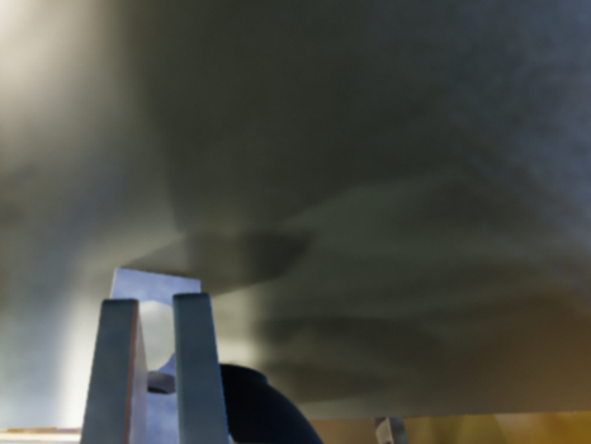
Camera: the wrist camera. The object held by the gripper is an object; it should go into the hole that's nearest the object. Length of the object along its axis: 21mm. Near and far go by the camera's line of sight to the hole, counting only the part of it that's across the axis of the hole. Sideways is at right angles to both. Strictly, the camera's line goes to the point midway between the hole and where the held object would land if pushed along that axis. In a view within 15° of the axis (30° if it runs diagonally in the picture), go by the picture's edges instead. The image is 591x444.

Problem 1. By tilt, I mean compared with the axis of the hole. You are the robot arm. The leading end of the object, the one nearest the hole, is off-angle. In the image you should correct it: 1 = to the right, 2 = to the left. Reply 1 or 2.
2

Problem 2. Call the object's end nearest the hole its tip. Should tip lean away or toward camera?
away

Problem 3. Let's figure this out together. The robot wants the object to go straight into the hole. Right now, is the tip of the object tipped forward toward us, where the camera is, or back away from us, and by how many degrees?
Forward toward us, 15.7 degrees.

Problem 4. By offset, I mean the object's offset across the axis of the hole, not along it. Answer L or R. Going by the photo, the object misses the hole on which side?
L

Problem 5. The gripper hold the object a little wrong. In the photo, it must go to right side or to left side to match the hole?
Right side
